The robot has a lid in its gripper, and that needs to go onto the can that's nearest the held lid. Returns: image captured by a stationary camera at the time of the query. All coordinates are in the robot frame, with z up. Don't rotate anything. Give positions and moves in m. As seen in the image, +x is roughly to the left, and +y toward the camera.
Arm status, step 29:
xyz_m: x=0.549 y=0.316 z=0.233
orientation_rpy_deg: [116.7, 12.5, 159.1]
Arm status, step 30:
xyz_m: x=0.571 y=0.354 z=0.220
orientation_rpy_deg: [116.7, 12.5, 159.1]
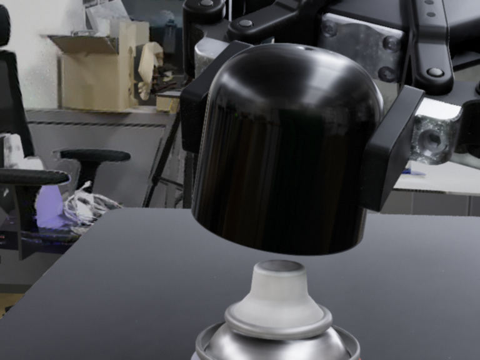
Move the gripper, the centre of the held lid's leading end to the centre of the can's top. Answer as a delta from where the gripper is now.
x=-0.001 y=0.010 z=-0.012
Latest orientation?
[116.7, 12.5, 159.1]
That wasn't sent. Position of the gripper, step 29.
x=0.549 y=0.316 z=0.233
